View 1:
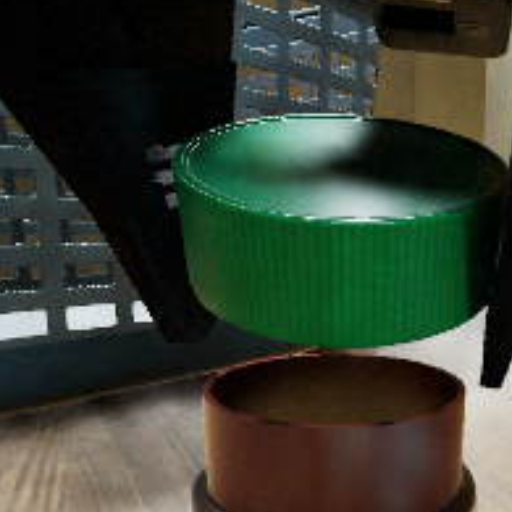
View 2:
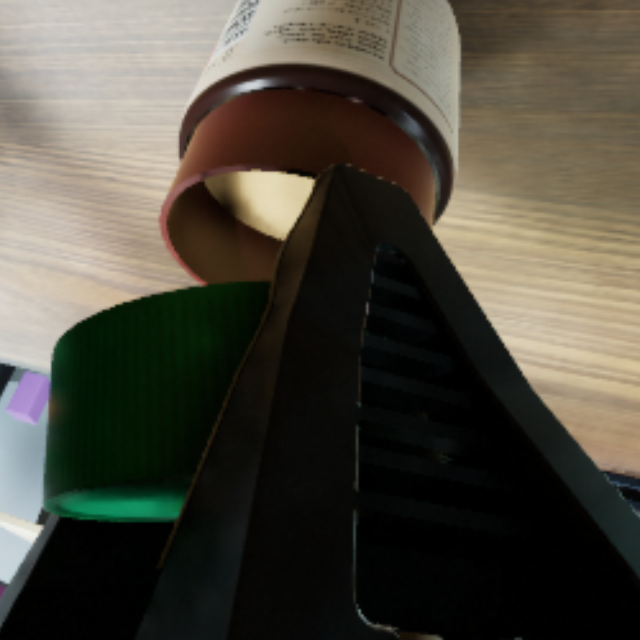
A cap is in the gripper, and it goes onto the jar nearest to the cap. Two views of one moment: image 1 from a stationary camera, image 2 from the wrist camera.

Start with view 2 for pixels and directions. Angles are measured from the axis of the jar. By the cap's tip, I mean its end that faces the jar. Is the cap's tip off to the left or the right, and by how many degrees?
The left, 20°

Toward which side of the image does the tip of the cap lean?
Left

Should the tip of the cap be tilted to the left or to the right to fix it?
The tip should be tilted to the right.

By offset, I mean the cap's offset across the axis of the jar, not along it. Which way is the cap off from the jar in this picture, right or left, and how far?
Left, 4.6 mm

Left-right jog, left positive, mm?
-4.6 mm

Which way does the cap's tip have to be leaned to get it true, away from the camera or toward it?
Away

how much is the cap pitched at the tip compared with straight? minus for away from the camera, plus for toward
+4°

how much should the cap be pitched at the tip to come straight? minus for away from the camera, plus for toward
-4°

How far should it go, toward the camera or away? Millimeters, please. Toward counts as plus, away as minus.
-2.9 mm

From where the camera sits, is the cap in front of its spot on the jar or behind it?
in front

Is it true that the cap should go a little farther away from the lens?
Yes
